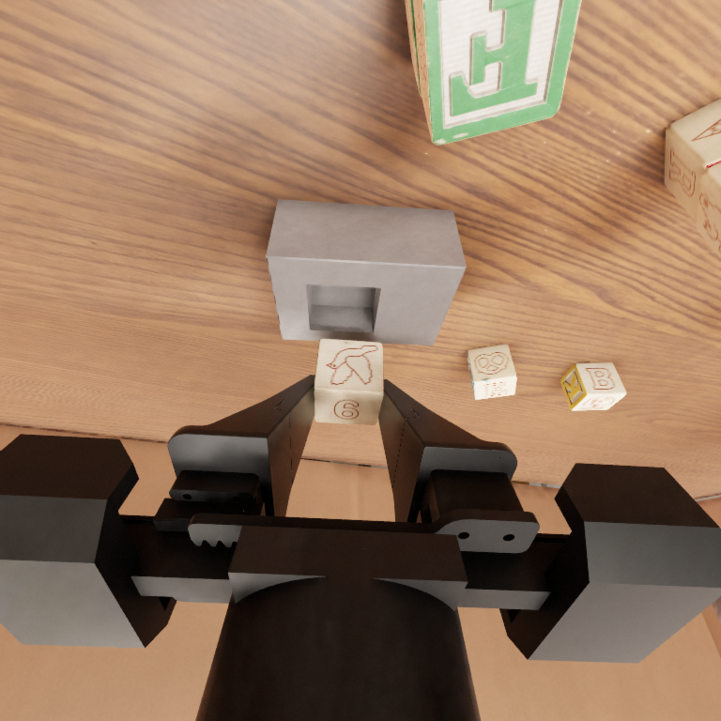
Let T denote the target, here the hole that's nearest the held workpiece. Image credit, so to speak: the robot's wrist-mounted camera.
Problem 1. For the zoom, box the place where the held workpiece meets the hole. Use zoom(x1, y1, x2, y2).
zoom(250, 210, 470, 430)
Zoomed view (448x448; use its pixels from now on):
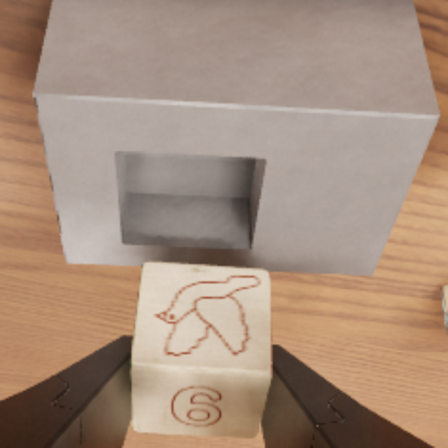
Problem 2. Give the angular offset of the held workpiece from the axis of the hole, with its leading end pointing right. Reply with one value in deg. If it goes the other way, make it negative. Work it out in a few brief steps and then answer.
Leading end at (203,301)
20 mm back along its center line: (199,369)
If it were straight, that would be at (201,373)
The difference has a component of 2.2 px left
At about 4.26 px/mm, that's 2.2 / 4.26 = 0.5 mm
Its tail end leans asin(0.5 / 20) = 1° that way, so its leading end points right
=> 1
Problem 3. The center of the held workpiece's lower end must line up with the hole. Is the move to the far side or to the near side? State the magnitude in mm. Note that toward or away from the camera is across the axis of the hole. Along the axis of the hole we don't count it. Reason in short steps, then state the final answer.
Leading end at (203,301), hole at (188,204)
Gap along the axis ≈ 16.5 mm
Pushed straight in, it lands at (203,249)
Its miss has a component of 44.1 px to the far side
Scale that way ≈ 2.52 px/mm
Offset = 44.1 / 2.52 = 17.5 mm
=> Near side, 17.5 mm
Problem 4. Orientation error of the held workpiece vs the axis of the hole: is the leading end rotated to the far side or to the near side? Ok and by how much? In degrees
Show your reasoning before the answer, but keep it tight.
If it were straight, the held workpiece would be seen about 57° from end-on
It's seen about 52° from end-on
Its tail end leans 57 - 52 = 5° to the near side, so its leading end points to the far side
=> Far side, 5 degrees
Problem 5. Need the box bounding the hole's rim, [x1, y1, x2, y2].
[114, 150, 267, 249]
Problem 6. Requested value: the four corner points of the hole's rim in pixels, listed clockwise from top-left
(114,150), (267,158), (251,249), (121,244)
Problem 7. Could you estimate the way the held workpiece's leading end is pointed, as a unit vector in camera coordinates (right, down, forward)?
[0.02, -0.79, 0.61]
